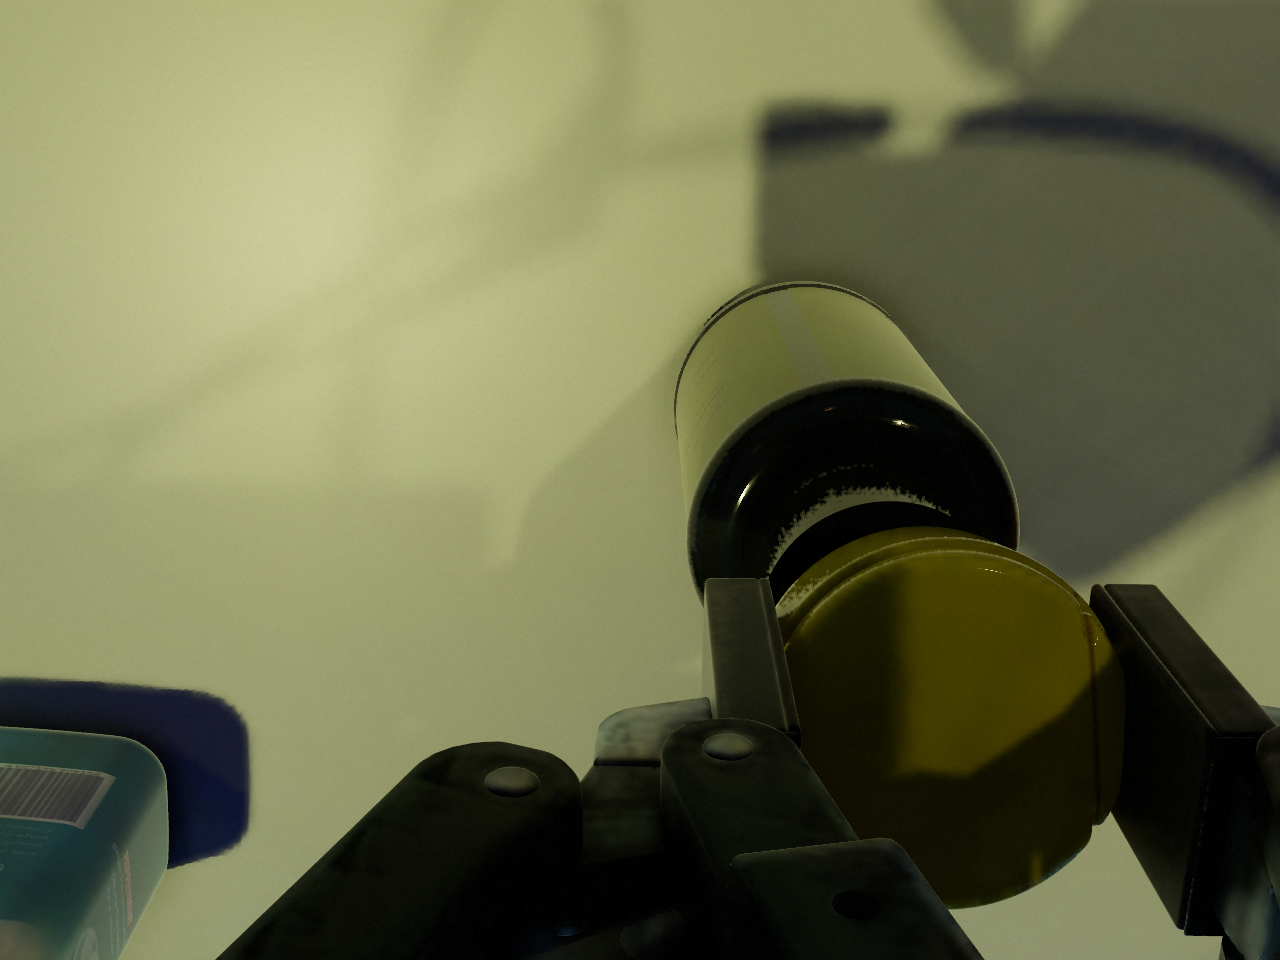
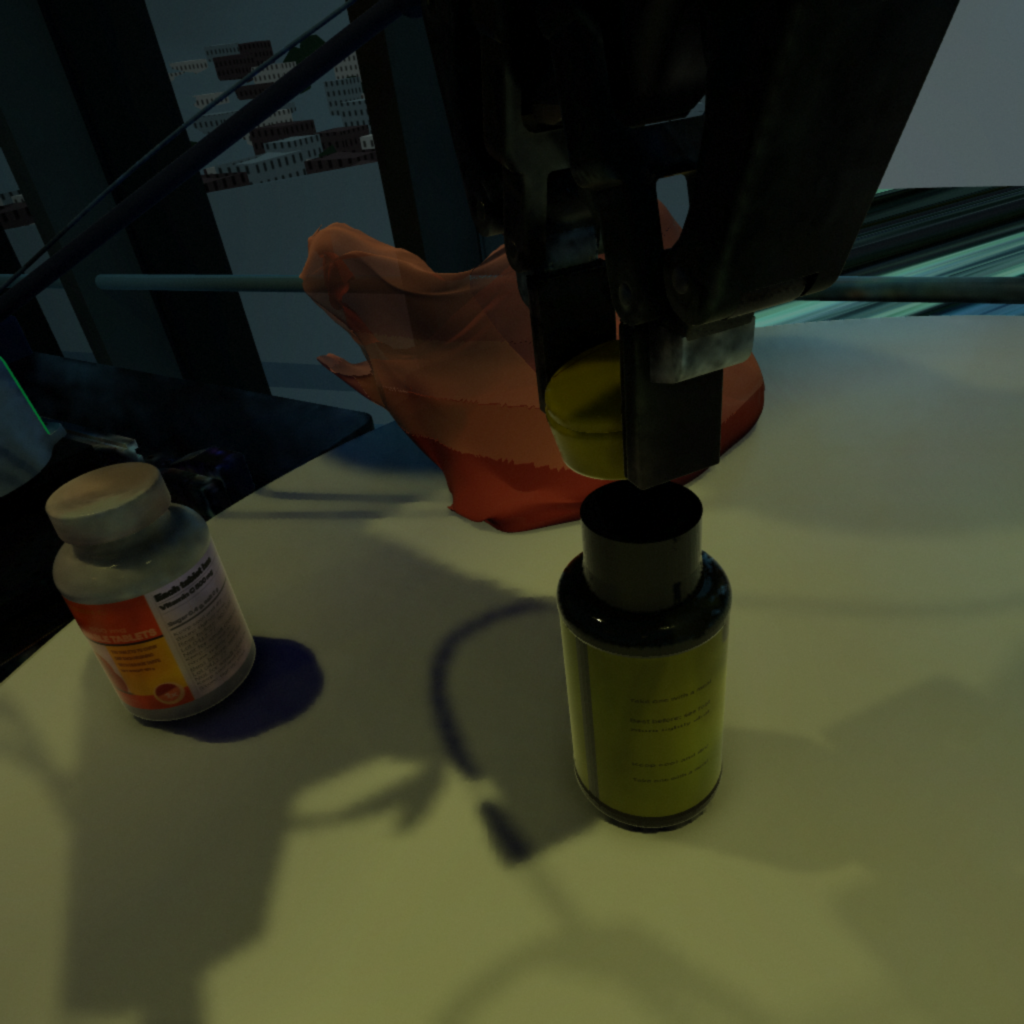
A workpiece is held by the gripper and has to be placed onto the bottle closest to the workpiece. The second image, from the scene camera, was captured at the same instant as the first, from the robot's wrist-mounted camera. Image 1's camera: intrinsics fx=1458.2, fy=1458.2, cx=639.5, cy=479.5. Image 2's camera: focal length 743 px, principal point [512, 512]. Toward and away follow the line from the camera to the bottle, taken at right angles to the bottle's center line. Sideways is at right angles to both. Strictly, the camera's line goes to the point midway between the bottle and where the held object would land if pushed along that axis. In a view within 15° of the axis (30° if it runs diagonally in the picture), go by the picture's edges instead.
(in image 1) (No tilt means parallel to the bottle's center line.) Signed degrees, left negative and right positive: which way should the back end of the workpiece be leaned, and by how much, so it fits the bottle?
-5.3°

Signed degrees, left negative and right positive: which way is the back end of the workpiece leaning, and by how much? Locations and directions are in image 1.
+5.3°

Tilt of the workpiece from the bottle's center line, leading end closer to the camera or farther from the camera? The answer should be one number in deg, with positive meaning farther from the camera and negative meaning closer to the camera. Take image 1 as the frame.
10.9

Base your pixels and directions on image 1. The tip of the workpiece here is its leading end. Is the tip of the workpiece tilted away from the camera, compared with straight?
Yes

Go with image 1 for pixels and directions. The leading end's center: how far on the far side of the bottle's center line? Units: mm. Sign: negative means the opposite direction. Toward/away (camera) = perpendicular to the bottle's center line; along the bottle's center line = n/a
-0.2

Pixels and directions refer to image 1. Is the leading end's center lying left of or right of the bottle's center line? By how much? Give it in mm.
right, 0.5 mm

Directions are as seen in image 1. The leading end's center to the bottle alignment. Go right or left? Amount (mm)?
left, 0.5 mm
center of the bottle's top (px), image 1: [882, 616]
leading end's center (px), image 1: [918, 694]
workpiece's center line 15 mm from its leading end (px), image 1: [947, 731]
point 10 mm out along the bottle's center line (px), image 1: [895, 648]
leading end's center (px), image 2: [636, 431]
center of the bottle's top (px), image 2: [640, 508]
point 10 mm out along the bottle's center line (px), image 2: [639, 476]
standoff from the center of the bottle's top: 23.2 mm
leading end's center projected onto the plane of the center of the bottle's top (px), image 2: [638, 508]
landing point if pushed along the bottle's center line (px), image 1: [885, 613]
